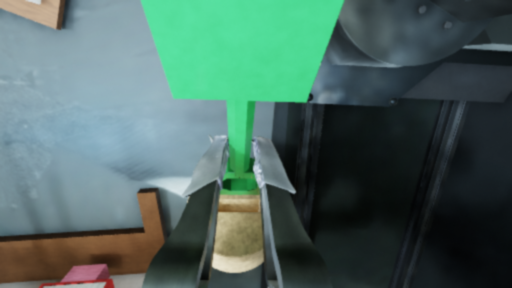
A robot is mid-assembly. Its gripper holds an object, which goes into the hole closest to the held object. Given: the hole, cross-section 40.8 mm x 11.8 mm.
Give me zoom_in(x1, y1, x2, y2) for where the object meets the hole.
zoom_in(60, 0, 310, 250)
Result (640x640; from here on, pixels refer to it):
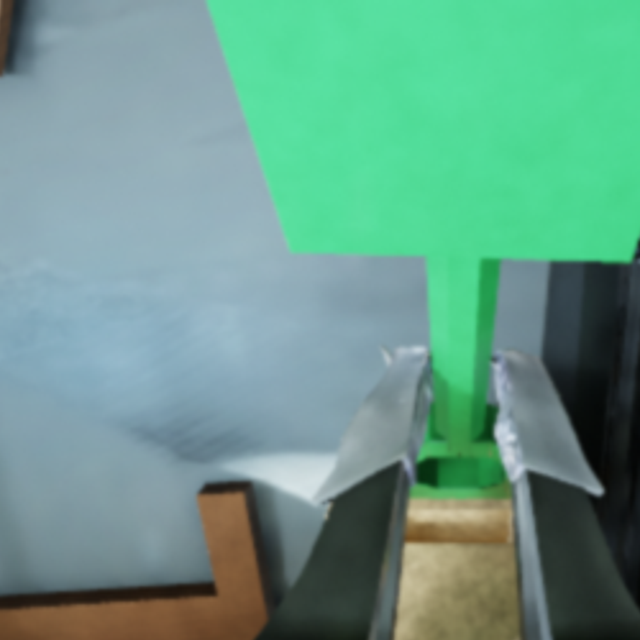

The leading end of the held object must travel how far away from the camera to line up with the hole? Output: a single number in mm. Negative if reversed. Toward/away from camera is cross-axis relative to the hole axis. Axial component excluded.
-5.1

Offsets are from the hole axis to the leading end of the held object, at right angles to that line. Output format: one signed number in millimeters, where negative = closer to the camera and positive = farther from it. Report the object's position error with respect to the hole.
5.1

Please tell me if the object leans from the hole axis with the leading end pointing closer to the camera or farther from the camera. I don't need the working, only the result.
farther

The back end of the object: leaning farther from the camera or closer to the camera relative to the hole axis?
closer

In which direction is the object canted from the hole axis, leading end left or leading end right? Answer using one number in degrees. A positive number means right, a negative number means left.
-0.2
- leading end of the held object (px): [458, 482]
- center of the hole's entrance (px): [450, 526]
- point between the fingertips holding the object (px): [461, 344]
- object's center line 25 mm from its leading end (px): [459, 450]
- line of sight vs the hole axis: 27.5 deg
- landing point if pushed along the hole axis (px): [458, 512]
